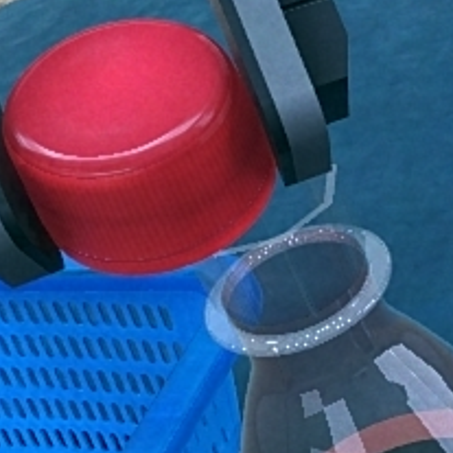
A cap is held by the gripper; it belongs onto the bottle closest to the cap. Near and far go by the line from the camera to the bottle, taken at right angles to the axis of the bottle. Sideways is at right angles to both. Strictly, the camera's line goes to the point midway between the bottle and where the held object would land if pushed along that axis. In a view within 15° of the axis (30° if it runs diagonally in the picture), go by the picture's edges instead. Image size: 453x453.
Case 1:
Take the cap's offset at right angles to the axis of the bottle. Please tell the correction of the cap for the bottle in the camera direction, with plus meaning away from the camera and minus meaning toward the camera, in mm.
+8 mm

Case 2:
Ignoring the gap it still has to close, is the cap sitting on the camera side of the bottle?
Yes

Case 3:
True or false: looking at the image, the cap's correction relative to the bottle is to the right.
True

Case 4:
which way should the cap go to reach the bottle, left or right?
right

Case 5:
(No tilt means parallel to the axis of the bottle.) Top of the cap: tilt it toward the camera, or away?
Away

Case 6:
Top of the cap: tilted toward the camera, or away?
Toward
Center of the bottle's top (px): (258, 201)
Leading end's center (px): (162, 186)
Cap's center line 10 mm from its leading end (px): (136, 133)
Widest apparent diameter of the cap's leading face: 237 px
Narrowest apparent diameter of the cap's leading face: 162 px
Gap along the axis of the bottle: 13 mm
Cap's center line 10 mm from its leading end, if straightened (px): (128, 124)
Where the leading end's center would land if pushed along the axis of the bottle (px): (200, 258)
